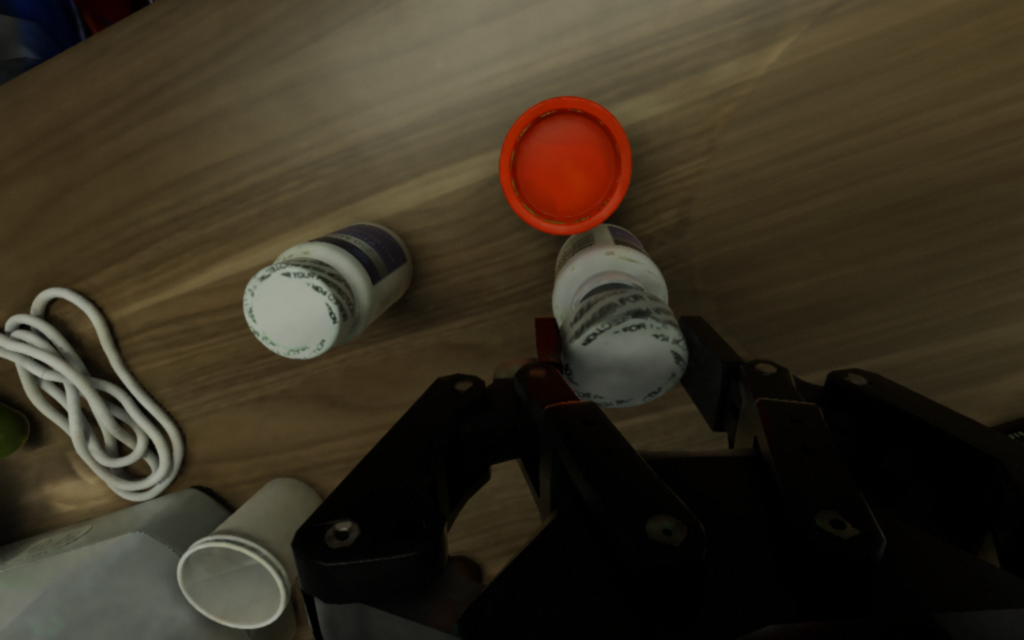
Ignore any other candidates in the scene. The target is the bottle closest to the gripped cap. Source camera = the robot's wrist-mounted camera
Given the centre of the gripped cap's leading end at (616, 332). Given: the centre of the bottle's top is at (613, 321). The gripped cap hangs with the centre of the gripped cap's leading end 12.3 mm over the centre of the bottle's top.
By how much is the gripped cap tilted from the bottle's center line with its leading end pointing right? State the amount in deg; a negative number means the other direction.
0
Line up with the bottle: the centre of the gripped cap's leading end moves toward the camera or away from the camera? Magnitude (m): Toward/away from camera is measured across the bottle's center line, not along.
away, 0.0003 m
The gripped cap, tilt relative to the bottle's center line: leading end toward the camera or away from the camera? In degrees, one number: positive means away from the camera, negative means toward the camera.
-21
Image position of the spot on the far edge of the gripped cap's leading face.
(625, 371)
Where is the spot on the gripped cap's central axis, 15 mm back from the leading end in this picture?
(624, 363)
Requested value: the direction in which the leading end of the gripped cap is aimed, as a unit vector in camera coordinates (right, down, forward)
[0.00, -0.63, 0.78]
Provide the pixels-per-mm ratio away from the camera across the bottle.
2.6
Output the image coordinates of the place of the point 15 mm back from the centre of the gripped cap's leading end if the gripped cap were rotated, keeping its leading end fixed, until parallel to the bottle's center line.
(620, 350)
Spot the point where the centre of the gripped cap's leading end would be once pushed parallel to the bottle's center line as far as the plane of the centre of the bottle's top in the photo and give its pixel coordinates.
(613, 320)
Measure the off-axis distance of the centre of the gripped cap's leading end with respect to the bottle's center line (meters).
0.0003 m
